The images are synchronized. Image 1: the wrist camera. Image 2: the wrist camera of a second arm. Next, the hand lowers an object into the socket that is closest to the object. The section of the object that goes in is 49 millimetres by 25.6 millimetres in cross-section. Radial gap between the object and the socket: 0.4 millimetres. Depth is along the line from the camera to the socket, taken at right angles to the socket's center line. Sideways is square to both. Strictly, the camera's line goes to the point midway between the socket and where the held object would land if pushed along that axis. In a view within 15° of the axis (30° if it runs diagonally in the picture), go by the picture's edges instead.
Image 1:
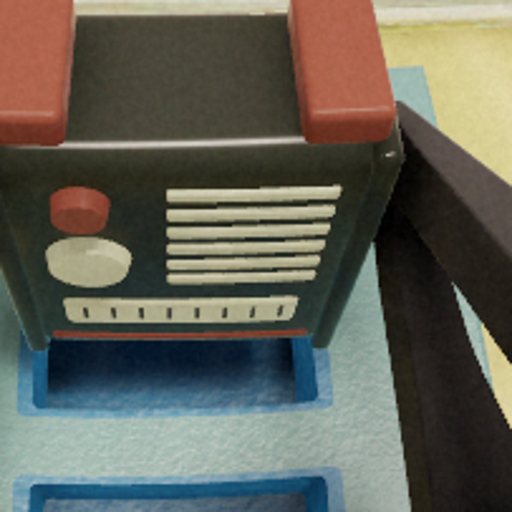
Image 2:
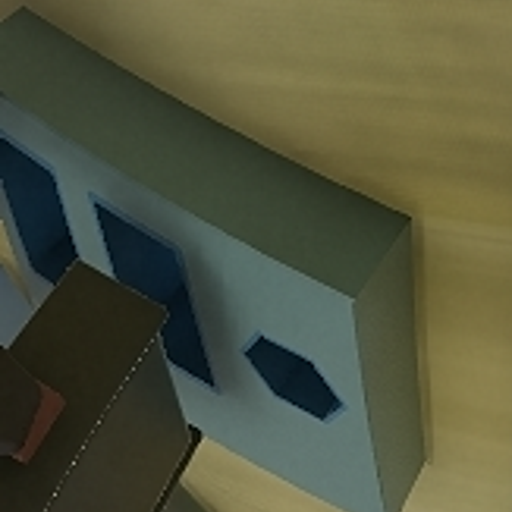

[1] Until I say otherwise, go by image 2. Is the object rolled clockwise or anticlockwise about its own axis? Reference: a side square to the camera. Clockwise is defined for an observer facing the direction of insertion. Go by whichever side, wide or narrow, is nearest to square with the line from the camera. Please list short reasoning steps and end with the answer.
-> Across its leading end, its midline runs from [102, 325] to [188, 373]
Square to the camera, that would run from [102, 311] to [187, 385]
So it's rolled about 29° anticlockwise
So: anticlockwise

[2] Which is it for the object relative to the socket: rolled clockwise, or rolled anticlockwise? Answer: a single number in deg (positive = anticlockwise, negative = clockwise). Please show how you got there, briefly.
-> Across its leading end, its midline runs from [102, 325] to [188, 373]
Matched to the socket, that would run from [103, 326] to [188, 372]
So it's rolled about 1° clockwise
So: -1

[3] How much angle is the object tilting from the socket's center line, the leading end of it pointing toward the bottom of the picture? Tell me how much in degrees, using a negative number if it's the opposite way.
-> -3

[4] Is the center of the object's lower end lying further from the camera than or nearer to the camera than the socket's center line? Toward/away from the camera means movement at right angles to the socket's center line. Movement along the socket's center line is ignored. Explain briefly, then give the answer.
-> Image 2: leading end at [144, 349], socket at [154, 301]
Image 1: leading end at [178, 289], socket at [173, 340]
Let g be the gap along the axis, d the offset away from image 2's camera, and s the offset downward in image 2
s ≈ 4.9 mm
In image 2 it looks 10.1 mm out along the axis: 0.91 g + 0.4 d = 10.1
In image 1 it looks 0.1 mm across the axis (right is positive): 0.89 d + 0.45 s = 0.1
Solving: g = 12.1 mm, d = -2.4 mm
So: nearer

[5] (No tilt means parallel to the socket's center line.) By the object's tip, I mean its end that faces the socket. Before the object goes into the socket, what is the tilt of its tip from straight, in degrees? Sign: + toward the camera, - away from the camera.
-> -3°

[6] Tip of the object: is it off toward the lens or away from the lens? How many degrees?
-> Away from the lens, 3°
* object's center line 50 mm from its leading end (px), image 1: [182, 120]
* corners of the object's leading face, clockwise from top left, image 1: [42, 225], [313, 224], [326, 351], [31, 353]
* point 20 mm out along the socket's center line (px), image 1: [177, 303]
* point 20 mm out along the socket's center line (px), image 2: [107, 360]
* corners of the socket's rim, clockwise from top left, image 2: [92, 199], [178, 253], [216, 389], [136, 340]
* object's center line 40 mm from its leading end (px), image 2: [58, 485]
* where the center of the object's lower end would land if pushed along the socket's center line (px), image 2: [172, 313]
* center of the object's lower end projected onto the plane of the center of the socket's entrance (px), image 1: [177, 312]
